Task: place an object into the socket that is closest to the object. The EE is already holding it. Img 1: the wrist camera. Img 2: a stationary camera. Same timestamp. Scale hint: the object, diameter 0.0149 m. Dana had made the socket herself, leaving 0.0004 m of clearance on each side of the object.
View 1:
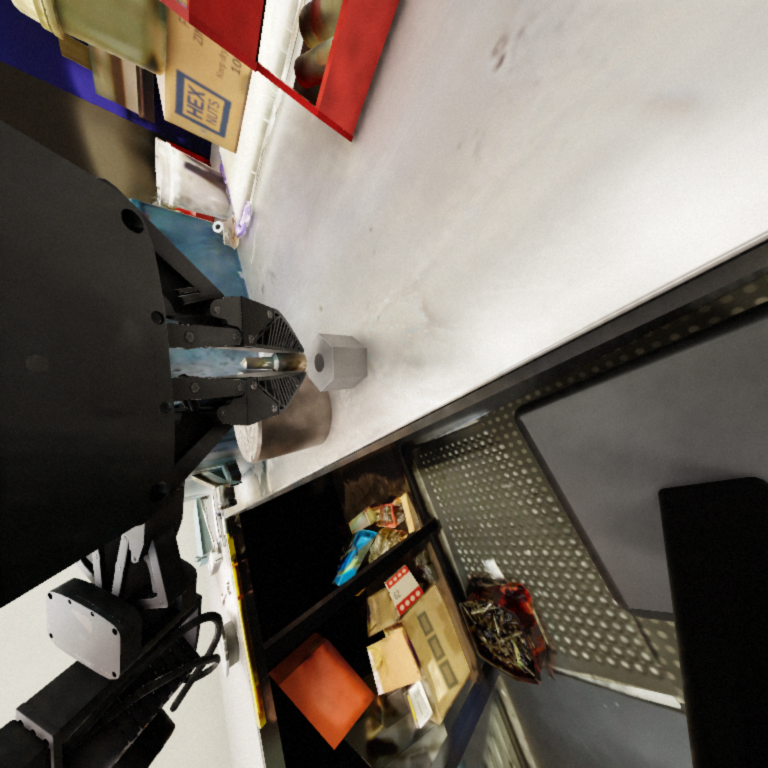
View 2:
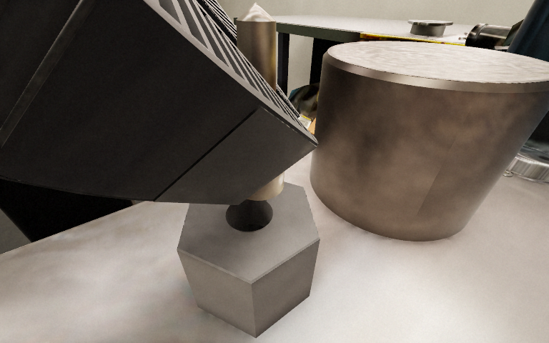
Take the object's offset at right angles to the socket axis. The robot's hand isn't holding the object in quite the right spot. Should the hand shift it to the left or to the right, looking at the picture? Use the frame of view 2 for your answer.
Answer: It should shift it to the left.
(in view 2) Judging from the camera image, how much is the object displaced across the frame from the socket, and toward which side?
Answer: 3 mm toward the right
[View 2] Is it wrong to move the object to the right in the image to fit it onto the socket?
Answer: Yes
